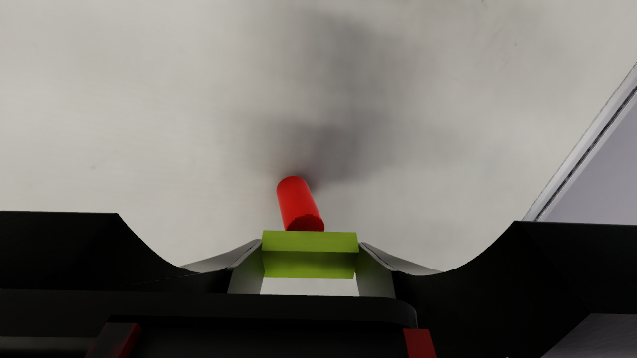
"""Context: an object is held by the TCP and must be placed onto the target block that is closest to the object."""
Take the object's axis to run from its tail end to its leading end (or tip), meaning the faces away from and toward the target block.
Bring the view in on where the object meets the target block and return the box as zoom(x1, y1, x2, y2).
zoom(250, 200, 380, 330)
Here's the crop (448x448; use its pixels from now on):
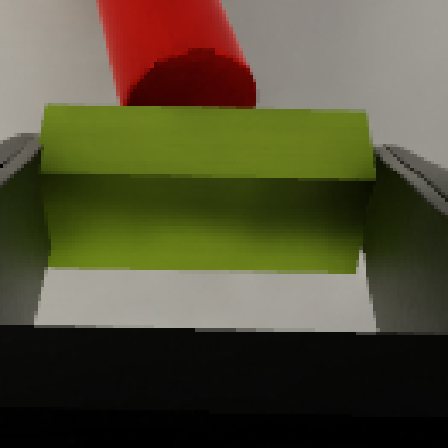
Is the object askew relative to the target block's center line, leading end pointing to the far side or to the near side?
near side
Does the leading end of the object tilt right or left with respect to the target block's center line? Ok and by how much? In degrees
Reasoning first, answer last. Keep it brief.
Leading end at [205, 157]
10 mm back along its center line: [204, 209]
If it were straight, that would be at [219, 200]
The difference has a component of 17.5 px left
At about 6.47 px/mm, that's 17.5 / 6.47 = 2.7 mm
Its tail end leans asin(2.7 / 10) = 16° that way, so its leading end points right
Final answer: 16° right
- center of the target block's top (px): [191, 107]
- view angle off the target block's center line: 41°
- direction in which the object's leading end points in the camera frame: [-0.01, -0.63, 0.78]
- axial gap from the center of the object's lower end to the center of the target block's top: 13.1 mm
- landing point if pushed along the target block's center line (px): [189, 107]
